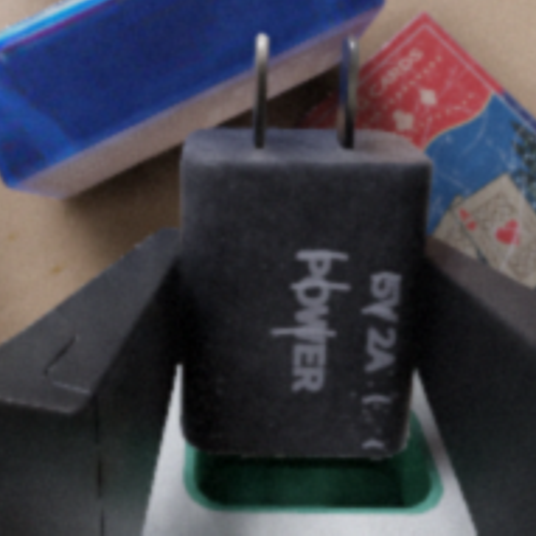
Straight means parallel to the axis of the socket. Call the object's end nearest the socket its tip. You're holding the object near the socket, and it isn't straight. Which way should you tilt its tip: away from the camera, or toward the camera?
away

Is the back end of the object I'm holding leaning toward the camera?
No.

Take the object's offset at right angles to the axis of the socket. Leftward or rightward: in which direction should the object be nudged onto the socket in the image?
Rightward
